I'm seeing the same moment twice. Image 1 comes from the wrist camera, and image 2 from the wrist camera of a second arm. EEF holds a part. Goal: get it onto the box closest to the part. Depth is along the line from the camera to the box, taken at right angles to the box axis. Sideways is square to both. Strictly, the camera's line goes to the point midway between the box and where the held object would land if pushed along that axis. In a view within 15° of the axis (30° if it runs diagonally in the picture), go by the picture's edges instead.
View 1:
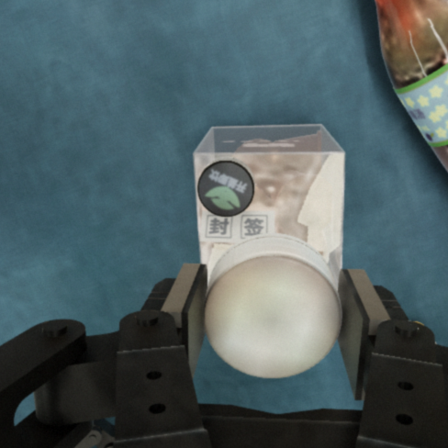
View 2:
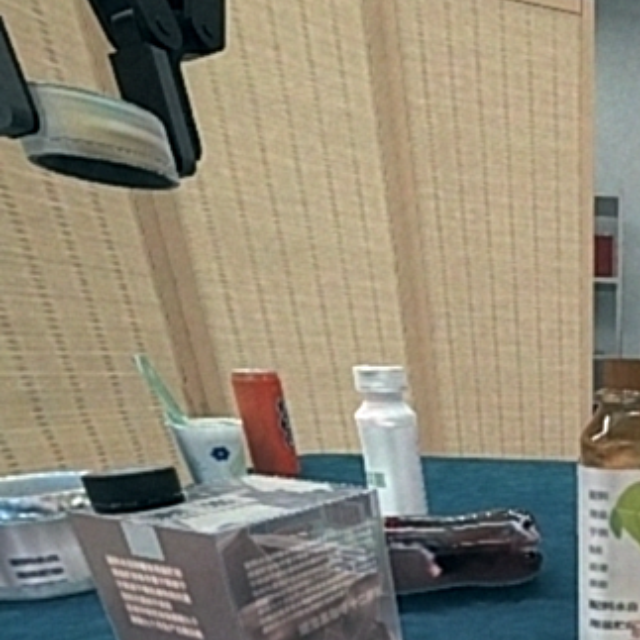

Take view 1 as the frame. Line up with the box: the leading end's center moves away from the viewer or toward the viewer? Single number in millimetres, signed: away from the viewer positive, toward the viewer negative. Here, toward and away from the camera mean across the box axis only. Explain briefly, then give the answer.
View 1: leading end at (271, 293), box at (270, 225)
View 2: leading end at (108, 173), box at (237, 497)
Let g be the gap along the axis, d the offset away from view 1's camera, and s the offset to the right in view 1
s ≈ -1.4 mm
In view 1 it looks 21.6 mm out along the axis: 0.31 g + 0.95 d + 0.01 s = 21.6
In view 2 it looks 119.5 mm out along the axis: 0.98 g - 0.17 d + 0.13 s = 119.5
Solving: g = 119.3 mm, d = -16.2 mm
Final answer: 16.2
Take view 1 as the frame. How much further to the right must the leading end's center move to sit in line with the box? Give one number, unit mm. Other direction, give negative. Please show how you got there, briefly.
Leading end at (271, 293), box at (270, 225)
Gap along the axis ≈ 119.6 mm
Pushed straight on, it lands at (266, 196)
Its miss has a component of 2.5 px to the left
Scale that way ≈ 1.82 px/mm
Offset = 2.5 / 1.82 = 1.4 mm
Final answer: 1.4
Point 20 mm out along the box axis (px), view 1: (271, 238)
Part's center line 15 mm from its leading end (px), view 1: (272, 314)
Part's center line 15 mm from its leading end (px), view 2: (92, 121)
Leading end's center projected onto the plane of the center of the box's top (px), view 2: (204, 494)
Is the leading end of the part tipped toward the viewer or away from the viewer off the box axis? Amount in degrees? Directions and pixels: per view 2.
Toward, 1 degree
